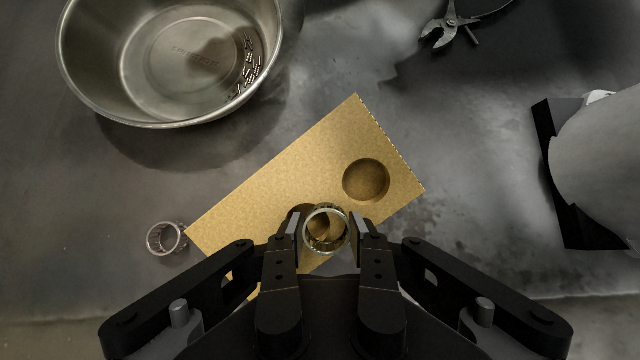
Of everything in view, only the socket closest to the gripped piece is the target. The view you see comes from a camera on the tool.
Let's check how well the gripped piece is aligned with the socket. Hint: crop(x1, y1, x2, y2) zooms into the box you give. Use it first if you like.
crop(280, 130, 420, 270)
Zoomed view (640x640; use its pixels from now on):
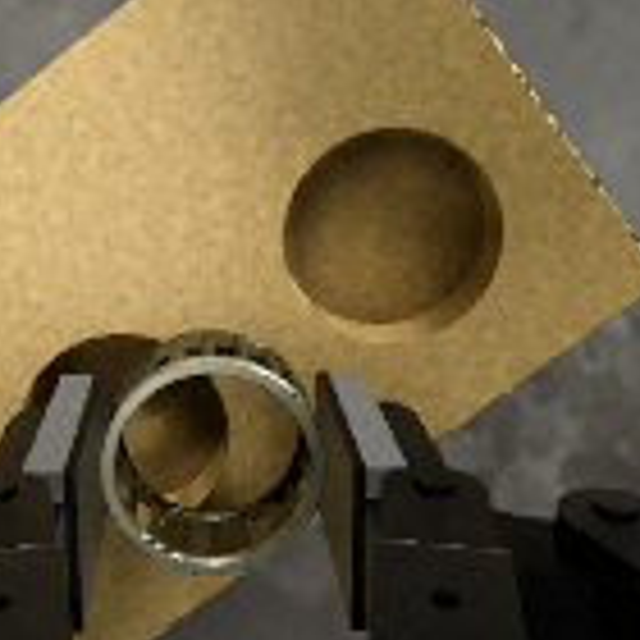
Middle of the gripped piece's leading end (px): (211, 428)
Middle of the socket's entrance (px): (124, 434)
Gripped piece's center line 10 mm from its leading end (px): (211, 449)
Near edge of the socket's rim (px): (132, 333)
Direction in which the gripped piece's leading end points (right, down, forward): [0.02, -0.14, 0.99]
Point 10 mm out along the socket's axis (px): (119, 460)
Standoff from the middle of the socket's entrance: 1.8 mm
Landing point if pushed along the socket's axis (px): (211, 423)
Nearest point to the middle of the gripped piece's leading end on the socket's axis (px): (123, 439)
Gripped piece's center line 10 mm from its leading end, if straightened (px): (211, 453)
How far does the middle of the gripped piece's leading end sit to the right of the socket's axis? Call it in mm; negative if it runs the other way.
14.3
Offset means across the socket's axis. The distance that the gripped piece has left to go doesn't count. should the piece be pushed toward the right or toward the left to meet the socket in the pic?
toward the left
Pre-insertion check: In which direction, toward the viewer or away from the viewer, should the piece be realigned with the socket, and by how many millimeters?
Away from the viewer, 3.3 mm
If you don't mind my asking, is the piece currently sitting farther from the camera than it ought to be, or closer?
closer
